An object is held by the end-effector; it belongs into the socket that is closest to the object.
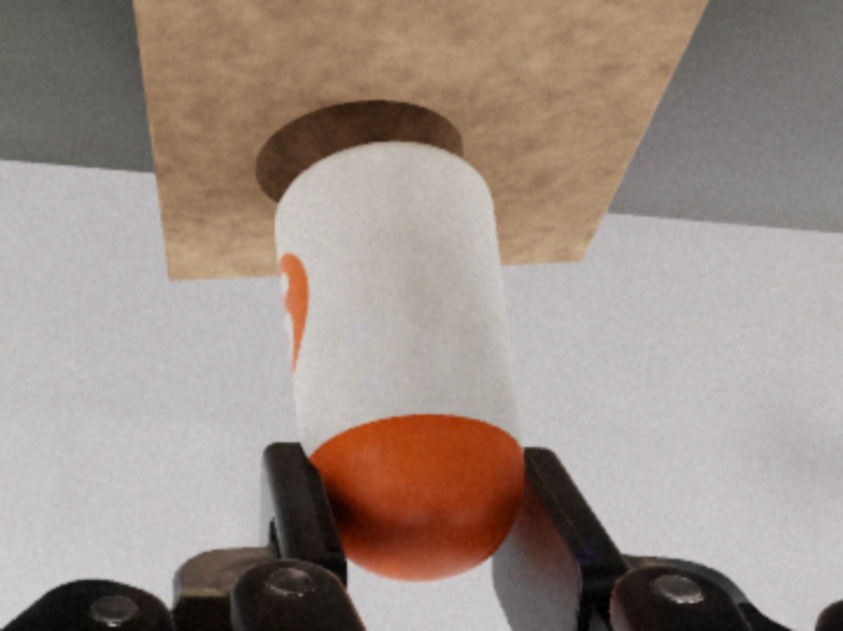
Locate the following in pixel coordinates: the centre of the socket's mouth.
(358, 164)
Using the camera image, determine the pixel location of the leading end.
(380, 207)
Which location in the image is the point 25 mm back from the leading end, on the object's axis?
(396, 338)
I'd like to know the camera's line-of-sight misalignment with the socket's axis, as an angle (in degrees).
56
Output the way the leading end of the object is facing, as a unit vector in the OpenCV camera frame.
[0.01, -0.81, 0.59]
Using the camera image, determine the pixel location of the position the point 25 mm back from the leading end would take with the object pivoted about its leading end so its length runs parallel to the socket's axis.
(397, 351)
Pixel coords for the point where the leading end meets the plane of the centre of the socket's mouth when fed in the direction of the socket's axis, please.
(372, 141)
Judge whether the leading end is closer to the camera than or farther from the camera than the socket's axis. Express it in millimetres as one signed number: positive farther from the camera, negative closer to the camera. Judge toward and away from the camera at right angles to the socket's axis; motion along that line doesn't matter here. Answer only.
-6
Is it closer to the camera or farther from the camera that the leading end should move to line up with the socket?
farther
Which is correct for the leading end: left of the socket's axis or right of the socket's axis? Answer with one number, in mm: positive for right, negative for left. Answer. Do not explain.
+3
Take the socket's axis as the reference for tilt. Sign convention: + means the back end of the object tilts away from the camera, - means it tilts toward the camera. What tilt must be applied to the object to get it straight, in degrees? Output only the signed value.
+9
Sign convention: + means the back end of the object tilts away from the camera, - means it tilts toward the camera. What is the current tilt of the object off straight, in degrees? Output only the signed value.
-9
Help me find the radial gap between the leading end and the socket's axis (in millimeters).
6
